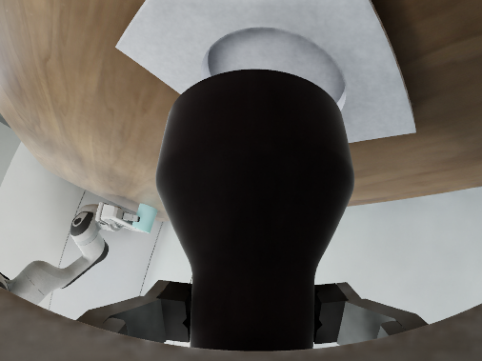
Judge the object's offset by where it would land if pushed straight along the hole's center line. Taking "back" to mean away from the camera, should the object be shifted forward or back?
back
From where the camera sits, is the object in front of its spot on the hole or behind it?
in front
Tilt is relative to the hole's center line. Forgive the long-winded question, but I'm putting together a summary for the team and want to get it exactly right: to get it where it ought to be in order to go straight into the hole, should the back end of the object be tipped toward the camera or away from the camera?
Away
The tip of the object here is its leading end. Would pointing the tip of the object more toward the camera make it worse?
No
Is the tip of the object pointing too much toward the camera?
No
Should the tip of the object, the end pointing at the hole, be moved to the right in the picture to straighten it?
Yes
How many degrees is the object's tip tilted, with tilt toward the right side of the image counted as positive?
-13°
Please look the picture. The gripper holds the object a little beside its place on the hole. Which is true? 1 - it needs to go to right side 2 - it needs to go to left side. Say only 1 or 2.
1
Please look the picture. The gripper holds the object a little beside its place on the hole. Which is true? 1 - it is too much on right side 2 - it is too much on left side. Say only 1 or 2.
2
